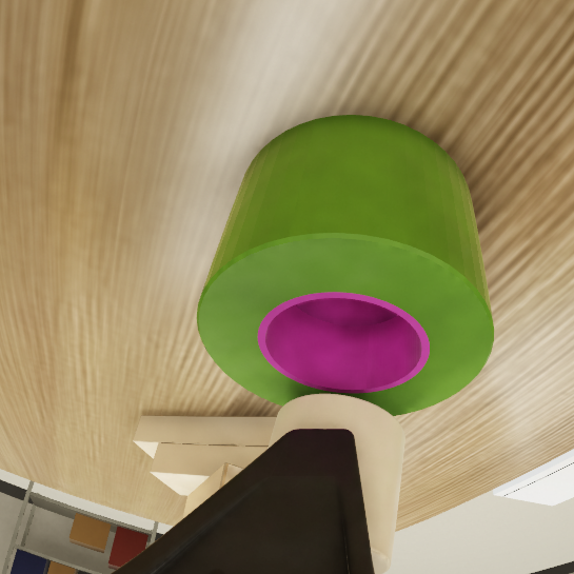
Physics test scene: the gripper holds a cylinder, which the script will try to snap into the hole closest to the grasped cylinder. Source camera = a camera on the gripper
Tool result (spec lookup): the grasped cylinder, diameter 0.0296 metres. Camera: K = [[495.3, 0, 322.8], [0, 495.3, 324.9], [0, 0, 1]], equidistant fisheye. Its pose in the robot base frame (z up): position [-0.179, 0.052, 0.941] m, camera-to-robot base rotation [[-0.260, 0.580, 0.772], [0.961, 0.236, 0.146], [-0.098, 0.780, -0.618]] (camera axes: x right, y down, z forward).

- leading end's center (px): [340, 431]
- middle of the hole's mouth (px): [343, 349]
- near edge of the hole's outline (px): [347, 297]
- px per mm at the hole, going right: 5.0
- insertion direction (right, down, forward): [0.10, -0.78, 0.62]
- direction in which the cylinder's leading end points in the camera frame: [0.18, -0.70, 0.69]
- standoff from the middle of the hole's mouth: 7.5 mm
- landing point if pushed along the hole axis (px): [343, 402]

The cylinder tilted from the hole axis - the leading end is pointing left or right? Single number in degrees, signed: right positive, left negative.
+4.8

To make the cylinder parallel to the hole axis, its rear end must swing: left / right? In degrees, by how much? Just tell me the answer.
4.8 degrees right

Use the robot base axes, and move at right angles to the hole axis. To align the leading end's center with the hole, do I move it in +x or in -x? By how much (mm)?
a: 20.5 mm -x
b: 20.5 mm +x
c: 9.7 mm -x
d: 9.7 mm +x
a

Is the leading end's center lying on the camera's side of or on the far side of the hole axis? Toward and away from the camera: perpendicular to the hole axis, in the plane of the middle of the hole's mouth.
far side

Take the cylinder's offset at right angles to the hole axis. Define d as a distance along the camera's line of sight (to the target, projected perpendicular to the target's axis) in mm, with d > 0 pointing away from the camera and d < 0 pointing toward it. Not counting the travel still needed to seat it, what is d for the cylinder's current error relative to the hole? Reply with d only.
21.4

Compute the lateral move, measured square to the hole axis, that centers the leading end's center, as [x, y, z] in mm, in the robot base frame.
[-20.5, -6.3, 0.0]

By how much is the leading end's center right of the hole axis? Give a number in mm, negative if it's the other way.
+1.0

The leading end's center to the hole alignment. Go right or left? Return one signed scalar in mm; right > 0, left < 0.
-1.0

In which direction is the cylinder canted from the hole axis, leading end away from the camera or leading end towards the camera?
away

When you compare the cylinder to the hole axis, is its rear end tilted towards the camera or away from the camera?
towards

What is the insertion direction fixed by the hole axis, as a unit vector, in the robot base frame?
[0.00, 0.00, -1.00]
